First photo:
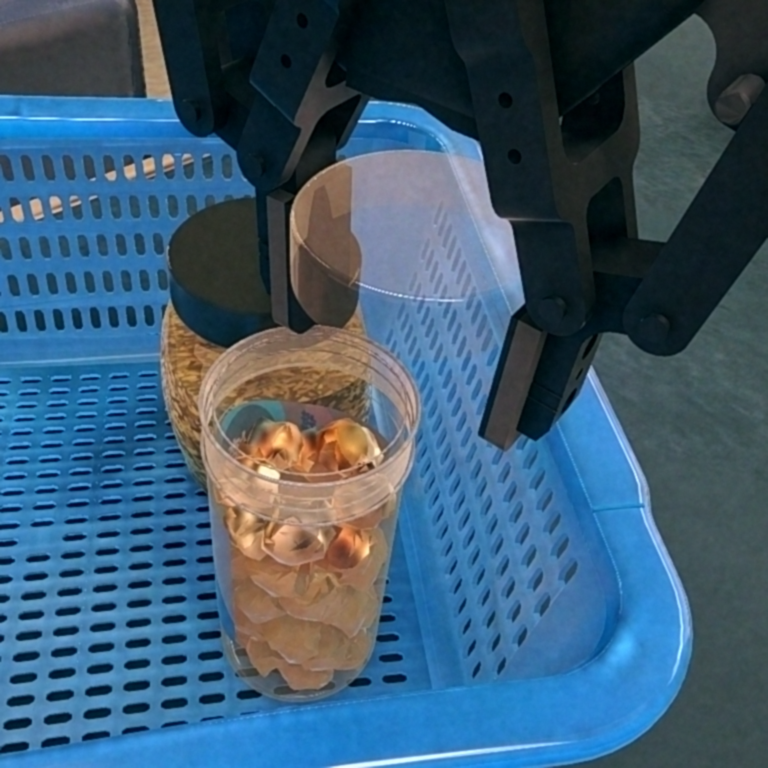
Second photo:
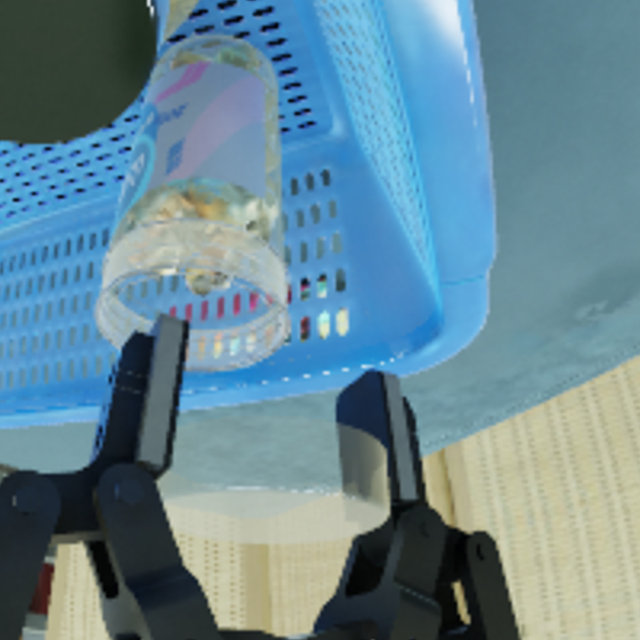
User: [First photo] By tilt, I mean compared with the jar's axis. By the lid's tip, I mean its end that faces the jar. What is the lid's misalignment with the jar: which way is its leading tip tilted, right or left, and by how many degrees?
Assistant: Right, 2 degrees
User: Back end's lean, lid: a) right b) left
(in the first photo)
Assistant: b
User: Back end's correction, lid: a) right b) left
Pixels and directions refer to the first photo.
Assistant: a
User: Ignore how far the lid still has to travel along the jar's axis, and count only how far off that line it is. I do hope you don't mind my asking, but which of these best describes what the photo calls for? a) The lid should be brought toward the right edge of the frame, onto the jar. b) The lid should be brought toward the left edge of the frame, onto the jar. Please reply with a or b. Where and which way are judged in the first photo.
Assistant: b
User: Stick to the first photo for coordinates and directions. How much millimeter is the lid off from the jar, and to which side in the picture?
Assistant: 21.5 mm to the right
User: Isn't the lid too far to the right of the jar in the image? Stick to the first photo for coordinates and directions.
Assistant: Yes
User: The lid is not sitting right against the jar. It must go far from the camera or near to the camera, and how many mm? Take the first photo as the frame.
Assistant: Near to the camera, by 1.7 mm.
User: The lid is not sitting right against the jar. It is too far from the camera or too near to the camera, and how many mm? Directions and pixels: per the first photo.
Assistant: Too far from the camera, by 1.7 mm.
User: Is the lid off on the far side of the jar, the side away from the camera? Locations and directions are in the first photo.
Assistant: Yes
